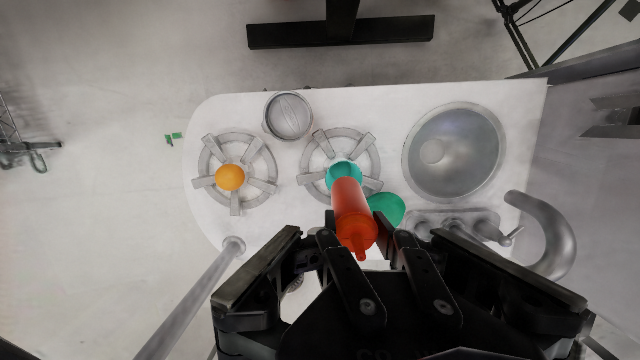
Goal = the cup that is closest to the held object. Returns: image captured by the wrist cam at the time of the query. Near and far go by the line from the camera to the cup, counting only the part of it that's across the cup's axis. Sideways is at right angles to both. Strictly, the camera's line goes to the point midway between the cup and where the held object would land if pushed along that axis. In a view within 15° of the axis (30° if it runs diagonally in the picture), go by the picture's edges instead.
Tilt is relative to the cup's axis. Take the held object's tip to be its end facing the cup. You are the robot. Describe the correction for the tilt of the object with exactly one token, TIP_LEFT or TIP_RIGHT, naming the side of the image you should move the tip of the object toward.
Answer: TIP_LEFT
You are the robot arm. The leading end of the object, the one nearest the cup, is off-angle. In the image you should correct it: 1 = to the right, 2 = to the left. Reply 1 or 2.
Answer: 2
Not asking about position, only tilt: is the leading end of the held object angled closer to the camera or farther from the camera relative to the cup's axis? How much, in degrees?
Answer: 5° closer
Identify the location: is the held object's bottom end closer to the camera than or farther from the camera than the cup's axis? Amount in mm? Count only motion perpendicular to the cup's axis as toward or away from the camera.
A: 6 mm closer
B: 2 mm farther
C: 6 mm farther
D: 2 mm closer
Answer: C
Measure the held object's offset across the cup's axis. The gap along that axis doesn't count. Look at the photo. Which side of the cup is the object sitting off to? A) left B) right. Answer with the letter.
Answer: A
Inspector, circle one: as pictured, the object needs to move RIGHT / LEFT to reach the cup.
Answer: Right
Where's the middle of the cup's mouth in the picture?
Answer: (343, 179)
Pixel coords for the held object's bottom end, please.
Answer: (345, 189)
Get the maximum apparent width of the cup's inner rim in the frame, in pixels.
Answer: 36
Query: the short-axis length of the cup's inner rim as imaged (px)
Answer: 34
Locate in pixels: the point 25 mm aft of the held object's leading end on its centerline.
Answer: (347, 199)
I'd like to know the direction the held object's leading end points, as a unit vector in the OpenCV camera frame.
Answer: [0.03, -0.34, 0.94]
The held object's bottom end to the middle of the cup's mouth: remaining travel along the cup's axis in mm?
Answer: Hard to tell from nearly end-on: about 12 to 39 mm. A look from the side would settle it.
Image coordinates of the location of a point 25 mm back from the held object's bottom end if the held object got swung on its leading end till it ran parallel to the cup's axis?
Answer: (347, 196)
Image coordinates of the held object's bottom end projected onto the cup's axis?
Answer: (345, 184)
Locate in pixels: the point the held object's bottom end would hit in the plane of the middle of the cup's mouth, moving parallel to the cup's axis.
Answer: (343, 183)
